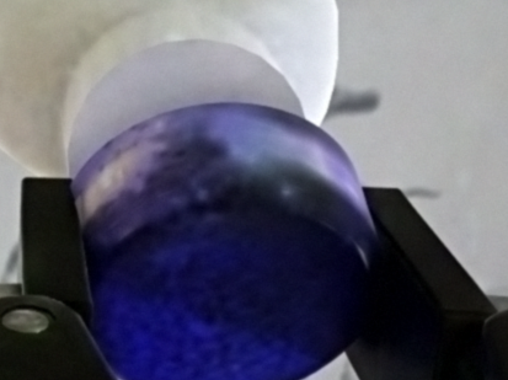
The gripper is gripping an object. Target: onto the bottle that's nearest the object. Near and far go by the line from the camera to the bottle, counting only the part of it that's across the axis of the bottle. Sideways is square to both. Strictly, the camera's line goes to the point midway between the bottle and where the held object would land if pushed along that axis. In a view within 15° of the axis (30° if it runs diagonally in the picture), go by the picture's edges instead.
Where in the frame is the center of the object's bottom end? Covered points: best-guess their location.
(209, 217)
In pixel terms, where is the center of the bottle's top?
(188, 154)
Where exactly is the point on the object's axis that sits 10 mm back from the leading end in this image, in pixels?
(219, 272)
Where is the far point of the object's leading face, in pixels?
(252, 311)
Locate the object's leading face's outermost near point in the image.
(160, 109)
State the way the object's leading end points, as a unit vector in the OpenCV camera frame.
[-0.02, -0.60, 0.80]
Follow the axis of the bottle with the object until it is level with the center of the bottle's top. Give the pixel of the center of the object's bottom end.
(186, 158)
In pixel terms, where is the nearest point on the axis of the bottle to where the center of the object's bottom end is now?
(211, 213)
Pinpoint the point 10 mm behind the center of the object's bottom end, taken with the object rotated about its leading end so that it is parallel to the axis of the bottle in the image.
(222, 251)
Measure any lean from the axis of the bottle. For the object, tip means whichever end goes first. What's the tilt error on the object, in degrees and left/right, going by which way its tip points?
7° right
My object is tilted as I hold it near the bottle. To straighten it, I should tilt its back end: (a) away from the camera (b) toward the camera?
b
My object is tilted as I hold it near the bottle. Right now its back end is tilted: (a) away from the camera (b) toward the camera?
a
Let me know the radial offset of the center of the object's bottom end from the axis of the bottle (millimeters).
0.7
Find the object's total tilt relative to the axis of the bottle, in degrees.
18
